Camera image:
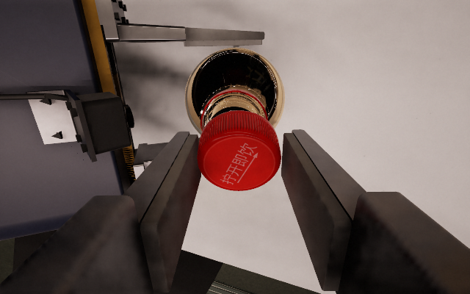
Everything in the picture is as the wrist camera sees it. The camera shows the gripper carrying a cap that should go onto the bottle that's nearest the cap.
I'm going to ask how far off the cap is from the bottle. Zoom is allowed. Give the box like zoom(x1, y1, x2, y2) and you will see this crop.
zoom(180, 90, 310, 220)
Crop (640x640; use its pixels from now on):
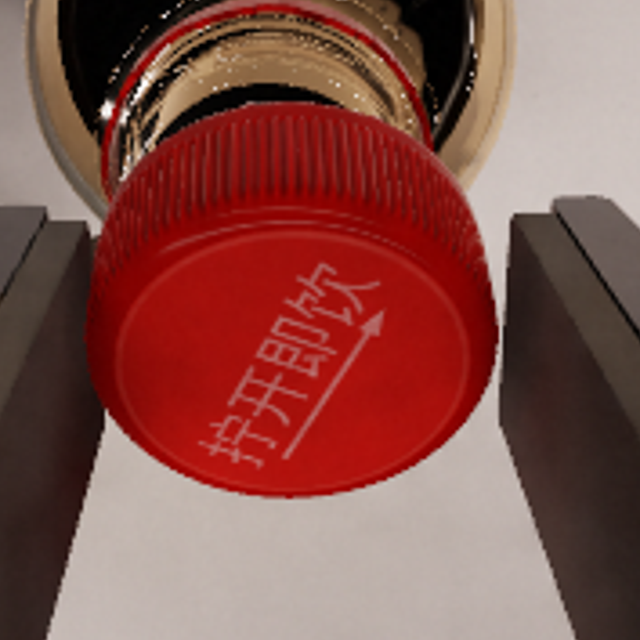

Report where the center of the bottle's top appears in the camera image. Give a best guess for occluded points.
[267, 216]

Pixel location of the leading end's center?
[289, 264]

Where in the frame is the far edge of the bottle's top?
[268, 355]

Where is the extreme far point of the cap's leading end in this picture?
[288, 399]

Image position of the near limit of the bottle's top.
[266, 61]

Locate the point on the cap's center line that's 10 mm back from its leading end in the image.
[291, 349]

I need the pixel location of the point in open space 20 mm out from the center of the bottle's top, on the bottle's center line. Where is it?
[264, 320]

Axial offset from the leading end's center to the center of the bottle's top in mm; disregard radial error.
4 mm

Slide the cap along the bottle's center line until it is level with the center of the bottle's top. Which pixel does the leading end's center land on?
[288, 244]

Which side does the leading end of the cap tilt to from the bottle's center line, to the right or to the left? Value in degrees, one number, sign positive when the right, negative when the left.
0

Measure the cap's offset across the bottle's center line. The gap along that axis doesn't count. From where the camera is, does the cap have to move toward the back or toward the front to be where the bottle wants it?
front

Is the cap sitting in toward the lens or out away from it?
out

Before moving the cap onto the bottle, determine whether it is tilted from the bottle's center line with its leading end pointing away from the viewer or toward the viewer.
Toward

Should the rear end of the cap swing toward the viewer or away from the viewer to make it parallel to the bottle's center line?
Toward
